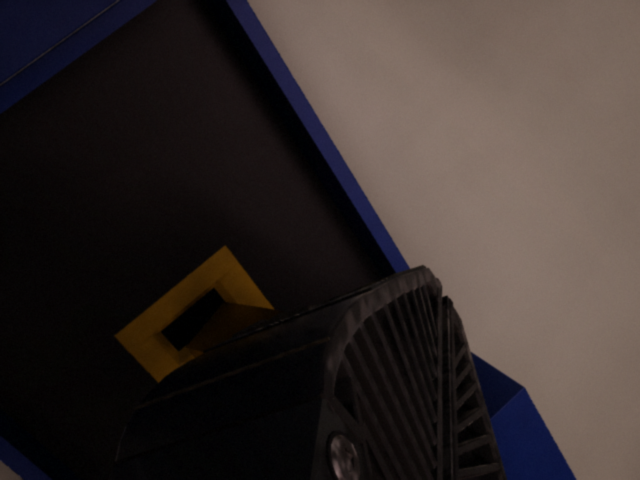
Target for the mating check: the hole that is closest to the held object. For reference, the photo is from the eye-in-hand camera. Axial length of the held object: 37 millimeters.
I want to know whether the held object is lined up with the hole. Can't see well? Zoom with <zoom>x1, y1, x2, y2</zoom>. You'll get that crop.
<zoom>110, 240, 280, 410</zoom>
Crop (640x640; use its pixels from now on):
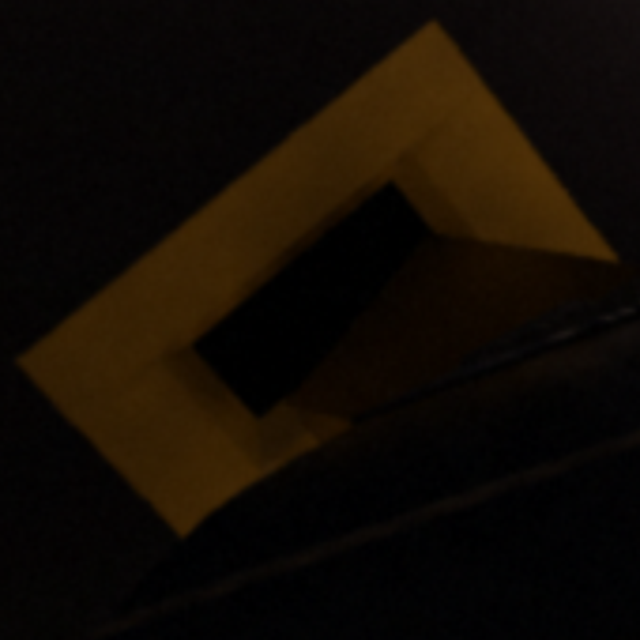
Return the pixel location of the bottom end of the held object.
[384, 347]
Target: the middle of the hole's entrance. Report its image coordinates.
[333, 310]
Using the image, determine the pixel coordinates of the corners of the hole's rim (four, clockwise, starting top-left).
[171, 355], [405, 163], [488, 268], [261, 457]
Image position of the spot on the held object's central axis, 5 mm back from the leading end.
[441, 357]
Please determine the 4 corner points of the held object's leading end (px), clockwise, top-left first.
[429, 232], [479, 291], [338, 464], [284, 405]
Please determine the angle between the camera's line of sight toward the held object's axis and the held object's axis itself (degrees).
34°
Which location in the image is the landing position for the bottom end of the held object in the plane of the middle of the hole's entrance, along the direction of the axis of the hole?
[362, 320]
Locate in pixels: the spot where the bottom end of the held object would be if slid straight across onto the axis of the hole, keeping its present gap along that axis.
[354, 336]
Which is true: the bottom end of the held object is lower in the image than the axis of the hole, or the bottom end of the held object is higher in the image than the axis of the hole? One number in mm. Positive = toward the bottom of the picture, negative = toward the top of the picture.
1
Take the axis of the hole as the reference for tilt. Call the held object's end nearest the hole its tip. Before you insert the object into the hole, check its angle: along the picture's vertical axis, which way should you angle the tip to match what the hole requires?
Up
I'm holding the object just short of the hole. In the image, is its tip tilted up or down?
Down
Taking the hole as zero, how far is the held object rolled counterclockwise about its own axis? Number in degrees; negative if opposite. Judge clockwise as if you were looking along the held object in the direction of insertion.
1
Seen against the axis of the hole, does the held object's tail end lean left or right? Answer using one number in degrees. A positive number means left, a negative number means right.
-16
